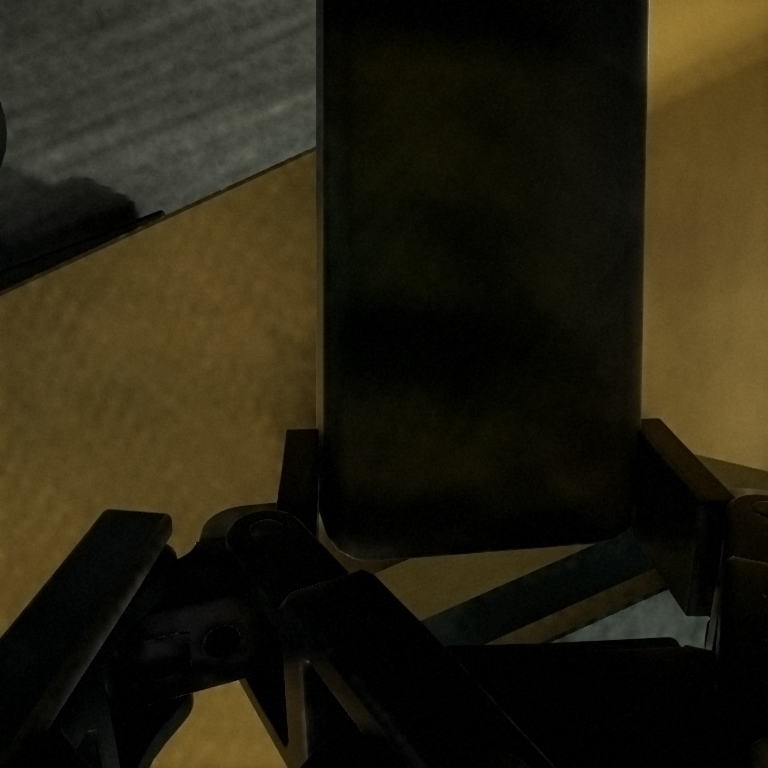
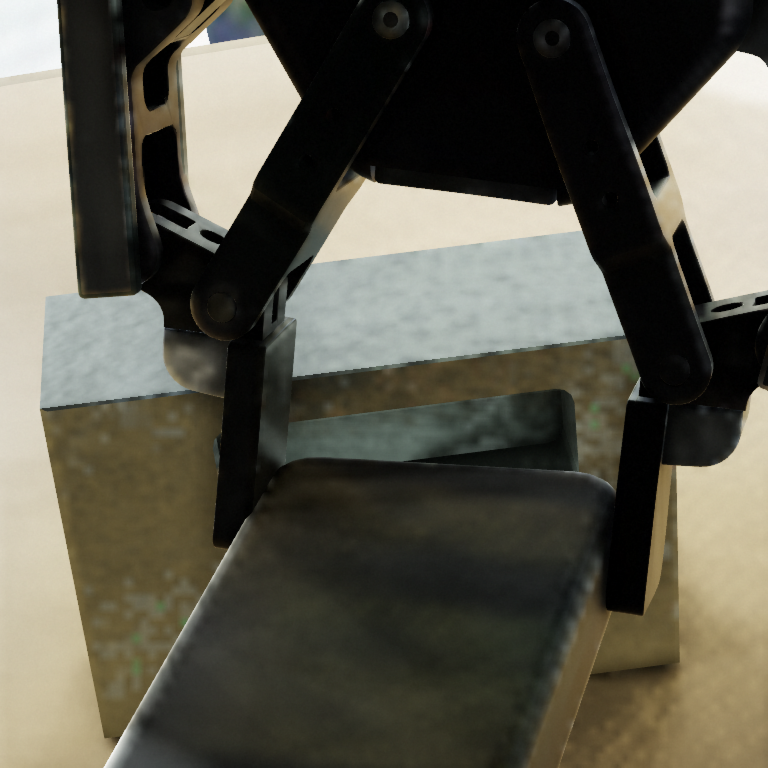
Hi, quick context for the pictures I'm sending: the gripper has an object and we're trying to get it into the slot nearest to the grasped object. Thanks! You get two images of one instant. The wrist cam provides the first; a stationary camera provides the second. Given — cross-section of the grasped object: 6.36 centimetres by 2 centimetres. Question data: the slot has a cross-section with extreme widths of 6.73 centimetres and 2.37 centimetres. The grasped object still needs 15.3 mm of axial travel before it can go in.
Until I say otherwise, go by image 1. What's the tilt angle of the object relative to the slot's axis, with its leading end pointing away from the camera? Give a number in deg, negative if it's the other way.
2
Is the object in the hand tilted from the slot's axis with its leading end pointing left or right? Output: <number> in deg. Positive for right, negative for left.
-20
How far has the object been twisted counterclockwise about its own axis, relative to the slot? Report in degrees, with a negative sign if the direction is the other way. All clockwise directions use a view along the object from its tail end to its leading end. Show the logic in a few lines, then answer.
Across its leading end, its midline runs from (341, 549) to (599, 532)
Matched to the slot, that would run from (341, 550) to (598, 532)
So it's rolled about 1° clockwise
Answer: -1
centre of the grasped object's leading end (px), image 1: (473, 541)
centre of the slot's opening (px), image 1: (537, 593)
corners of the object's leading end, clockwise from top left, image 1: (337, 534), (581, 519), (619, 548), (346, 567)
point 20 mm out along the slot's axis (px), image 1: (504, 504)
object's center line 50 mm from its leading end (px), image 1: (474, 296)
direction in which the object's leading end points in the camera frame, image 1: [0.01, 0.99, 0.15]
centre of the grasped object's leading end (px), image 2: (455, 507)
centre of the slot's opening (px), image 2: (398, 462)
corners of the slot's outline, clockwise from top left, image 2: (210, 432), (575, 386), (580, 492), (226, 537)
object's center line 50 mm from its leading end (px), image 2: (388, 659)
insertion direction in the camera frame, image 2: [-0.10, -0.52, 0.85]
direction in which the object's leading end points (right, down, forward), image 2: [0.25, -0.44, 0.86]
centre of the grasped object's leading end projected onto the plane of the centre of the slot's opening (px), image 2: (445, 460)
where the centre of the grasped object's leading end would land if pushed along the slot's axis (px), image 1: (499, 608)
